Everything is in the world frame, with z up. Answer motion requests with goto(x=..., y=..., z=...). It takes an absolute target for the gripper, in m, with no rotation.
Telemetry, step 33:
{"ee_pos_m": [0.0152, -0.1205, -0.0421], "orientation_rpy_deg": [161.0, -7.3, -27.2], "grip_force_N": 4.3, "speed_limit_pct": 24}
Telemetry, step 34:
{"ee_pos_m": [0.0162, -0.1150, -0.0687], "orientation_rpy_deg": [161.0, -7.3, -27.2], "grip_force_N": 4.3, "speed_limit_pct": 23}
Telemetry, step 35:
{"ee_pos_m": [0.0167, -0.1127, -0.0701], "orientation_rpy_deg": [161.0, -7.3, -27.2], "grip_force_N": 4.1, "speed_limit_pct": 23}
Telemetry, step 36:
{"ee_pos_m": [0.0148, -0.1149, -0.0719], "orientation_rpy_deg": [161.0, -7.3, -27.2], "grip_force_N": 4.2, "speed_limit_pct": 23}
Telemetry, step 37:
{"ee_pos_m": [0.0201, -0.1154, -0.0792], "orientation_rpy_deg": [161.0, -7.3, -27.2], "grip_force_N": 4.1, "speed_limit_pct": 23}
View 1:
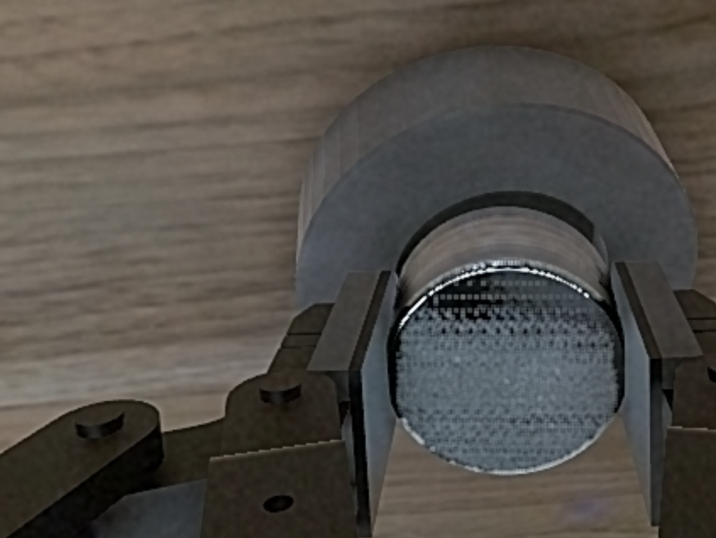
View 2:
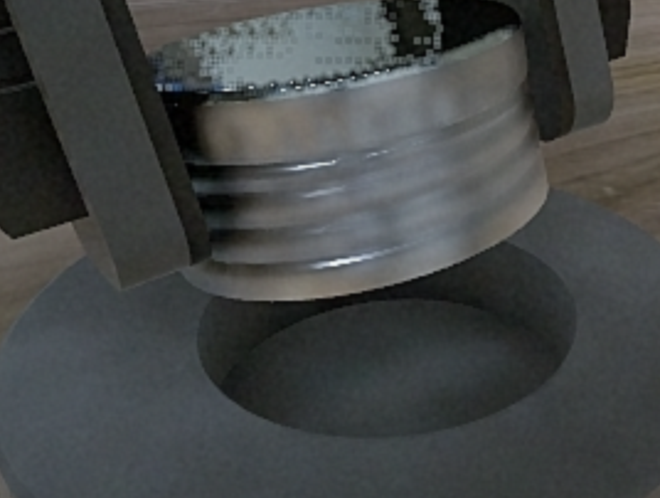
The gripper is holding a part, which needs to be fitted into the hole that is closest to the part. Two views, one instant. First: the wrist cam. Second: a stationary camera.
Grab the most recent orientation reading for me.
[161.0, -7.3, -27.2]

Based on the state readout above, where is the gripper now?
[0.0201, -0.1154, -0.0792]

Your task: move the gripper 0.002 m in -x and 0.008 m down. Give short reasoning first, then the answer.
Now at [0.0201, -0.1154, -0.0792]
Move by [-0.0020, 0.0000, -0.0080]
x: 0.0201 - 0.0020 = 0.0181
y: -0.1154 + 0.0000 = -0.1154
z: -0.0792 - 0.0080 = -0.0872
Answer: goto(x=0.0181, y=-0.1154, z=-0.0872)

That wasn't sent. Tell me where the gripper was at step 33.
[0.0152, -0.1205, -0.0421]

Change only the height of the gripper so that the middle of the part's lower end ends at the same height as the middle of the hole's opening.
goto(x=0.0201, y=-0.1154, z=-0.0899)
